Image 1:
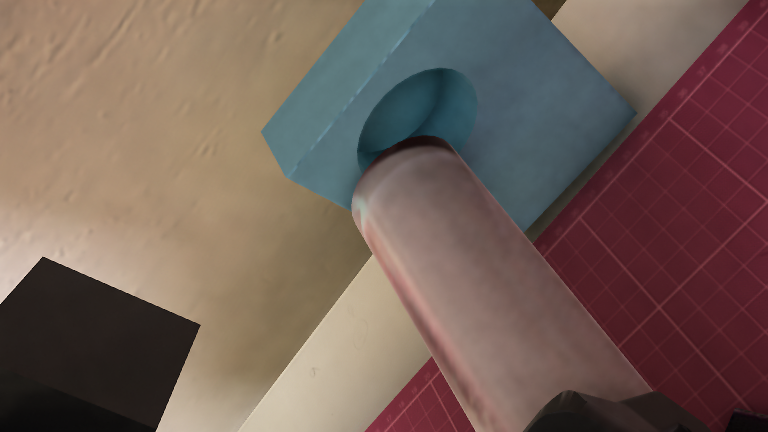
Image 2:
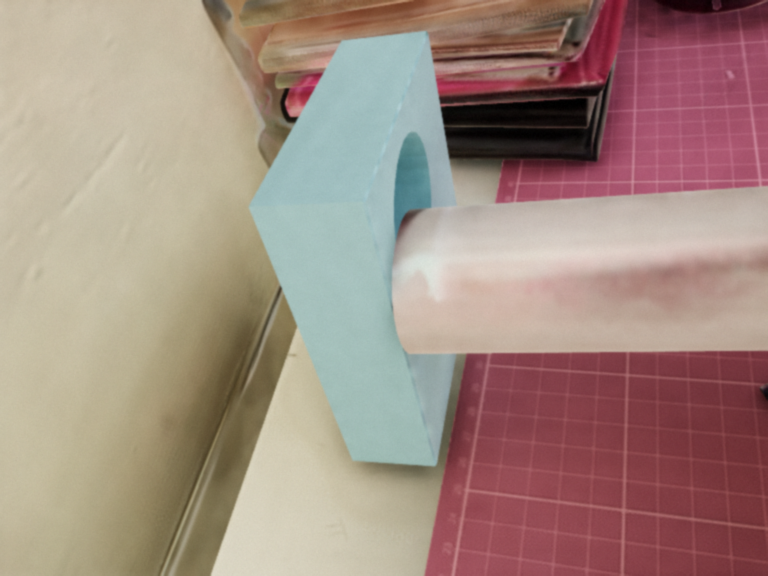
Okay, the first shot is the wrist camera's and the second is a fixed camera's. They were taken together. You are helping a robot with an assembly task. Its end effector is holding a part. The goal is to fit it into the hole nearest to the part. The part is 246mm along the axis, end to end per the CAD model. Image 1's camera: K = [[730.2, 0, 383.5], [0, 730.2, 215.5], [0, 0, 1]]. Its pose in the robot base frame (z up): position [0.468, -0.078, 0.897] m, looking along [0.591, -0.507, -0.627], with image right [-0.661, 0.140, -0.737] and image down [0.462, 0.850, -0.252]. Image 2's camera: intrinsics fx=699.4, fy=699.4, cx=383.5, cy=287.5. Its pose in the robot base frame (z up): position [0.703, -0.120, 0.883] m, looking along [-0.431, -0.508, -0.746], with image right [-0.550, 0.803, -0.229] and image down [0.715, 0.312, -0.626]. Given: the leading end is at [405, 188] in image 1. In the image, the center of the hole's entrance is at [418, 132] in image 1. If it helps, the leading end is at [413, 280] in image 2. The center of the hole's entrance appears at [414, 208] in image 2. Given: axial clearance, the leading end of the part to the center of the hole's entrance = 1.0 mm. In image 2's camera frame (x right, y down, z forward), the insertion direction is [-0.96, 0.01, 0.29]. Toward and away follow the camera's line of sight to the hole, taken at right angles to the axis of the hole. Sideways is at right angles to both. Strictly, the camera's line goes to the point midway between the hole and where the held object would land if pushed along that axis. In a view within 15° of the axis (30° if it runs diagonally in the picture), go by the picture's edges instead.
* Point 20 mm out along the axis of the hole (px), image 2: [482, 205]
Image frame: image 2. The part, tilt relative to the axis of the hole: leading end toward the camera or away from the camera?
Away
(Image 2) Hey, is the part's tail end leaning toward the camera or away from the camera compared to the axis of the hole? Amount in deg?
Toward, 2°
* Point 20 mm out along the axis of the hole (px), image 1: [445, 164]
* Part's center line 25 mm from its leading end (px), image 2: [500, 277]
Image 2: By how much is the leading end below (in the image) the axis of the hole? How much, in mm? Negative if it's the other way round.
21.0
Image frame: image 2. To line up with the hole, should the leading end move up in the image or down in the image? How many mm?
Up, 21.0 mm
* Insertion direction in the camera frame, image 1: [-0.40, -0.59, 0.70]
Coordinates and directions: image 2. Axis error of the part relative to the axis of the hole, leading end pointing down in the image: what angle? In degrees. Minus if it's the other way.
2
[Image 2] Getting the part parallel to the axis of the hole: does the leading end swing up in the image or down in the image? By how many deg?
Up, 2°
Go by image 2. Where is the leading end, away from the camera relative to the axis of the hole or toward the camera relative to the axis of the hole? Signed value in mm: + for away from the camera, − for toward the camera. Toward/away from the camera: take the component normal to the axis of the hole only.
-7.1
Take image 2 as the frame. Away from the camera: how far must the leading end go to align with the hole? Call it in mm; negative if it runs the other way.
7.1
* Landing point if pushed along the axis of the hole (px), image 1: [404, 186]
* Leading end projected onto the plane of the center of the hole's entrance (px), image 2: [410, 280]
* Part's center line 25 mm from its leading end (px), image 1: [434, 230]
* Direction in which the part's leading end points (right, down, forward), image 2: [-0.95, 0.03, 0.32]
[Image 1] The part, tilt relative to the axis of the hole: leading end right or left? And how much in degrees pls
Right, 1°
